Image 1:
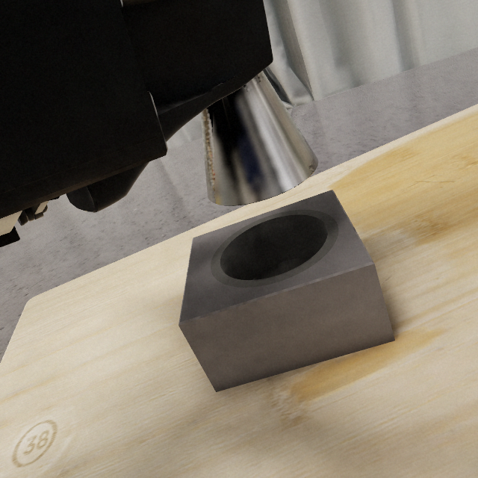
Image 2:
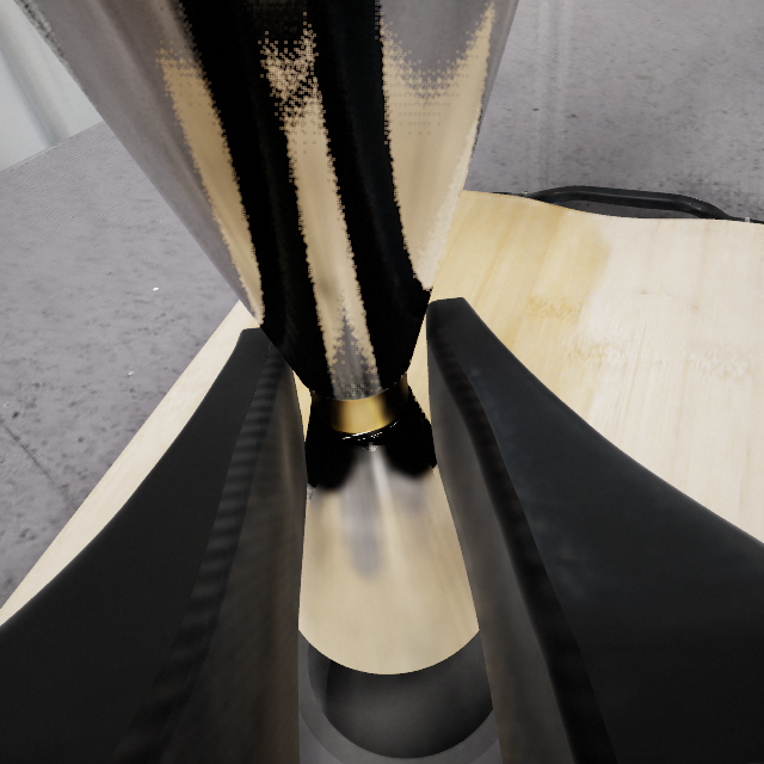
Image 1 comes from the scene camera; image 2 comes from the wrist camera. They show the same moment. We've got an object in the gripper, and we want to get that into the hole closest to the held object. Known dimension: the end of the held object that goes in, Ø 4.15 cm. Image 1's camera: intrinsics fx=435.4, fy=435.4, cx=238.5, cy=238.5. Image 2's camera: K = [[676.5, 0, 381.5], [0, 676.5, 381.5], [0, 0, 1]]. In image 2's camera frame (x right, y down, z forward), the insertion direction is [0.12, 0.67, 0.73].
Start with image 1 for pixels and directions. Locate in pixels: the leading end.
[261, 177]

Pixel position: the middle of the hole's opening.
[272, 244]

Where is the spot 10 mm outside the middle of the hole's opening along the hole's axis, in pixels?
[263, 222]

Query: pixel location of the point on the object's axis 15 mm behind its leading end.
[248, 138]

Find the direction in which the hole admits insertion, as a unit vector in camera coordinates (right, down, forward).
[0.35, 0.82, 0.45]

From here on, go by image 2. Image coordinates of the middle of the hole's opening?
[406, 647]

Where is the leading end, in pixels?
[390, 564]

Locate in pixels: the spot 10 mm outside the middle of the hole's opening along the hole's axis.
[401, 628]

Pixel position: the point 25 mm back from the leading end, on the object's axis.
[377, 490]

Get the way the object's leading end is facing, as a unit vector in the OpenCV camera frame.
[0.10, 0.69, 0.72]

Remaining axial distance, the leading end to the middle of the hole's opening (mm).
26 mm

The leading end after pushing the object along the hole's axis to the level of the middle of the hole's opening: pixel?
[403, 619]

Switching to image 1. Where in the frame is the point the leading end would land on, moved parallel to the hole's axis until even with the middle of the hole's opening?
[283, 236]

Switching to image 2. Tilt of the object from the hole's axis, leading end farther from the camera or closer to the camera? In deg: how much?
1° closer

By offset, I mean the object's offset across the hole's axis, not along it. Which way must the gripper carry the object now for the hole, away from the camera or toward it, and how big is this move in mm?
Toward the camera, 6 mm.

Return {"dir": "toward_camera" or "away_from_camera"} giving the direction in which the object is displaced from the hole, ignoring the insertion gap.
{"dir": "away_from_camera"}
